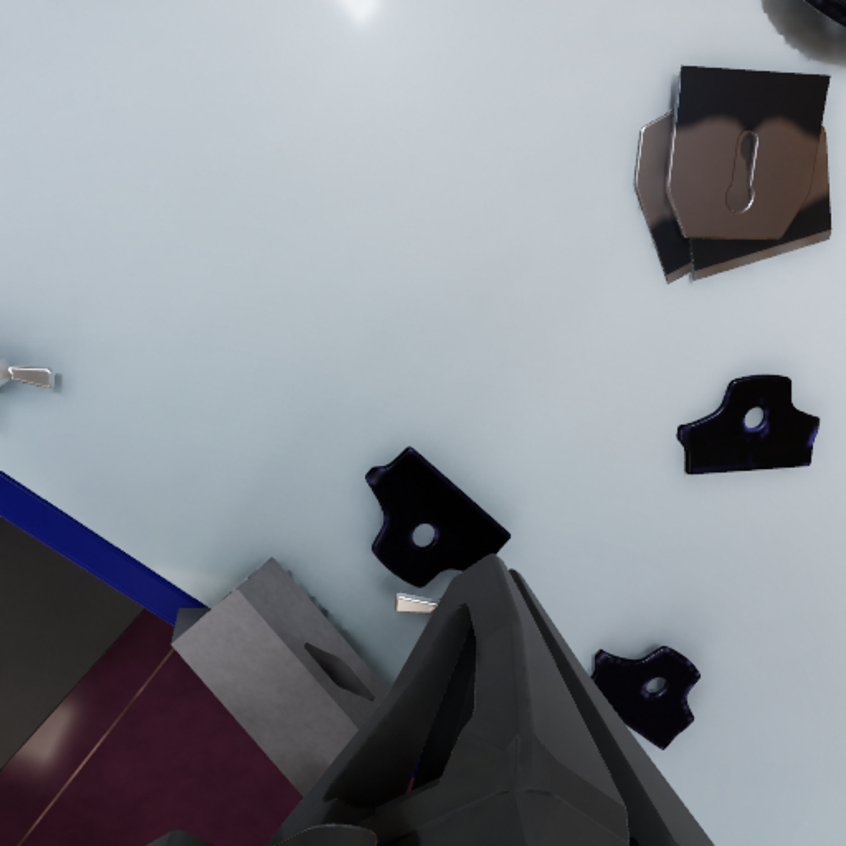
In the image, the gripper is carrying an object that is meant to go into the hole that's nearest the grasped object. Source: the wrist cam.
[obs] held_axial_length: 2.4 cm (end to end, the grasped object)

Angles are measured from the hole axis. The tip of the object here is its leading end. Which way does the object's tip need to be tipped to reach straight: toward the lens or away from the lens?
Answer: Toward the lens, by 5°.
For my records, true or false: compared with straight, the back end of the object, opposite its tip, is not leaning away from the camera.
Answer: True
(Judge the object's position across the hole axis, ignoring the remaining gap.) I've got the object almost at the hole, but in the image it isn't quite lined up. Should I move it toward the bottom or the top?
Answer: top
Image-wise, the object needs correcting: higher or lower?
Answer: Higher
